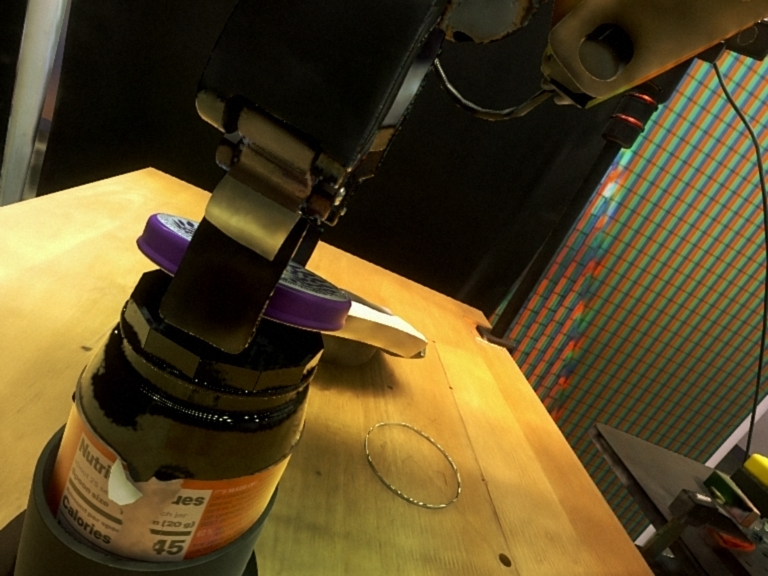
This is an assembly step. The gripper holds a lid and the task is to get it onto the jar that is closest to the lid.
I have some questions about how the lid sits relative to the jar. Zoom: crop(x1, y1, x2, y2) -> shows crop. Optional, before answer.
crop(50, 140, 360, 450)
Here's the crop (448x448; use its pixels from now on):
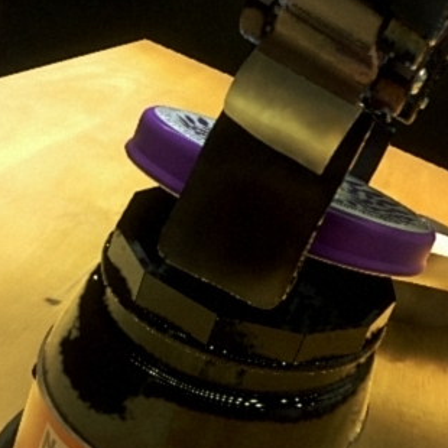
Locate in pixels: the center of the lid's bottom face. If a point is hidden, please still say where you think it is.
(286, 208)
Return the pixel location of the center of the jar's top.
(270, 246)
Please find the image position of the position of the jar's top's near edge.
(240, 321)
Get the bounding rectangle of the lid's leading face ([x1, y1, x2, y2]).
[123, 142, 422, 278]
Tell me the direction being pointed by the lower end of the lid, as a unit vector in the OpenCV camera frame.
[-0.43, 0.90, 0.07]
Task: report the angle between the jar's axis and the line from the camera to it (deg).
62°
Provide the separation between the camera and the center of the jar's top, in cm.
14.6 cm
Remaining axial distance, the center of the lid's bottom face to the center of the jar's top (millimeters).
8.7 mm
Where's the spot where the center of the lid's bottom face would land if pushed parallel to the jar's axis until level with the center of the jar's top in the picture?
(273, 241)
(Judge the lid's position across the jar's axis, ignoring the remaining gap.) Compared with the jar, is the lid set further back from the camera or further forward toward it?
Further back
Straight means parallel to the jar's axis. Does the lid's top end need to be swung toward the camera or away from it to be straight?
The top end needs to be swung toward the camera.
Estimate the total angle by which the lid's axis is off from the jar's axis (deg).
14°
